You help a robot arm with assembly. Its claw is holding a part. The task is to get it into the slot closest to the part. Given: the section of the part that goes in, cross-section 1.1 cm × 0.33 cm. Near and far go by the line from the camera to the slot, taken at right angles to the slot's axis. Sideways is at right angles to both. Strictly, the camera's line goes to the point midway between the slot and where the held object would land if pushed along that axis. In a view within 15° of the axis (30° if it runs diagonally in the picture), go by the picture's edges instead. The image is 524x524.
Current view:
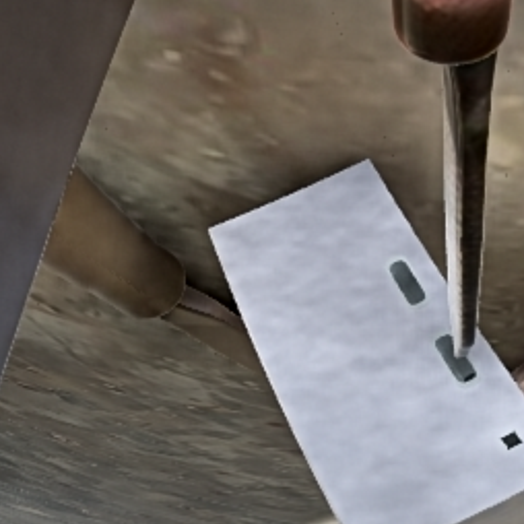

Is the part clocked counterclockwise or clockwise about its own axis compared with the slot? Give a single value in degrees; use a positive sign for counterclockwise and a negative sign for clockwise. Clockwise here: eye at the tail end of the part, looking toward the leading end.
-15
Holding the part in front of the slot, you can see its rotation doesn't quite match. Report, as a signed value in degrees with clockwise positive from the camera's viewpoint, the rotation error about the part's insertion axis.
+15 degrees
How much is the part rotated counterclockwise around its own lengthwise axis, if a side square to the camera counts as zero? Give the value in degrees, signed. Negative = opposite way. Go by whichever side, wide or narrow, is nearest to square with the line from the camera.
14
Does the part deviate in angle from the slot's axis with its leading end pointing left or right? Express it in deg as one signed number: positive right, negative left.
-15
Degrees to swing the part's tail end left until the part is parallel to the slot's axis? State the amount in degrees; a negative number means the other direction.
15
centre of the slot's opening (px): (455, 358)
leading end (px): (461, 354)
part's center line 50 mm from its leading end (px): (467, 209)
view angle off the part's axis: 28°
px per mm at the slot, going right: 5.3
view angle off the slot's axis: 25°
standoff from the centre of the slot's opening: 1.7 mm
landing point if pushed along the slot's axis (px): (463, 357)
